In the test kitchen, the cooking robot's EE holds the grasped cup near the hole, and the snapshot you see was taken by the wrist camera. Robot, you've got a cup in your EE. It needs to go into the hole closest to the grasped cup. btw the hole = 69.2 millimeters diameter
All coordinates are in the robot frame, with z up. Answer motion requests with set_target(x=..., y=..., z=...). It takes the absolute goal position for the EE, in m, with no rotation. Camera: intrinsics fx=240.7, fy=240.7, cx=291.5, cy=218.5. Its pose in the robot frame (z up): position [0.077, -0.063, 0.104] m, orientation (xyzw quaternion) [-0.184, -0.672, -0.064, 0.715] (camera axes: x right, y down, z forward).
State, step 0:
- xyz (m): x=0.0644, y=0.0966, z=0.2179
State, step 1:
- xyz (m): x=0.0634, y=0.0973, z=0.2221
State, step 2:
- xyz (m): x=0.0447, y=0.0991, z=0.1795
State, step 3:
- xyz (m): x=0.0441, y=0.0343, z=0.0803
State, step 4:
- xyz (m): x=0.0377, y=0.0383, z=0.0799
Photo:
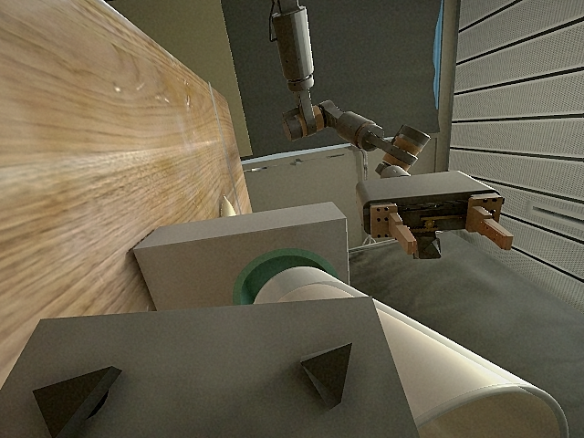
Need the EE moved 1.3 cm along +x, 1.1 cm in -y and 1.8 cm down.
set_target(x=0.0507, y=0.0273, z=0.0619)
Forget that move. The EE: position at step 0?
x=0.0644, y=0.0966, z=0.2179
